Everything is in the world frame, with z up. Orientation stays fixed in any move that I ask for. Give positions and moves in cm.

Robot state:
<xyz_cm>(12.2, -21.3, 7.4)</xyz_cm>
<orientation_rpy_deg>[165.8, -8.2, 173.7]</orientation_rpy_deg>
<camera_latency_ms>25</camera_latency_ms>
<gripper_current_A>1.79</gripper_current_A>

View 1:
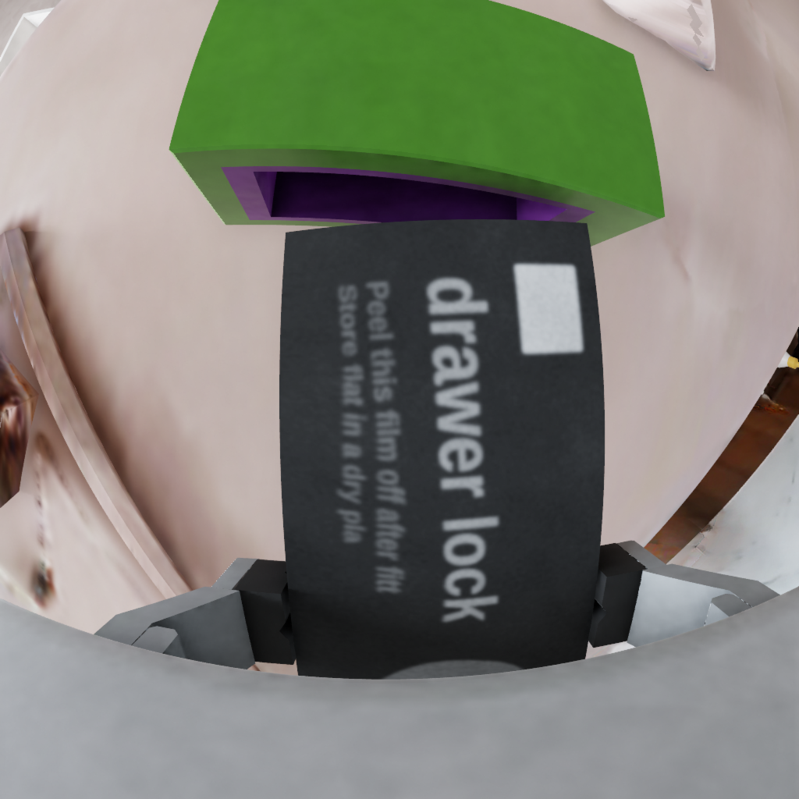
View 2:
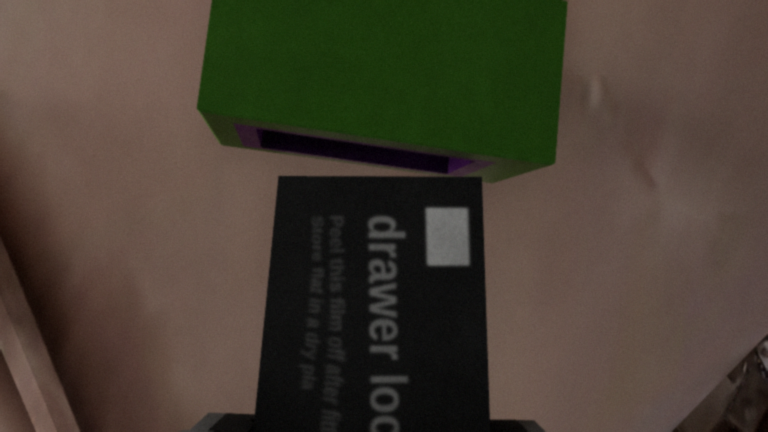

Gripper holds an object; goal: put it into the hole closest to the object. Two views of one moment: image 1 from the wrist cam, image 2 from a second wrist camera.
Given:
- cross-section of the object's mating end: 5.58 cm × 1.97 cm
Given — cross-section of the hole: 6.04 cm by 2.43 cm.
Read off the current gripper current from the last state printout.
1.79 A
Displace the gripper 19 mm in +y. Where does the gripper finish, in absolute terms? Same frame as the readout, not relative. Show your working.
Now at (12.2, -21.3, 7.4)
Move by (0.0, 1.9, 0.0)
x: 12.2 + 0.0 = 12.2
y: -21.3 + 1.9 = -19.4
z: 7.4 + 0.0 = 7.4
=> (12.2, -19.4, 7.4)
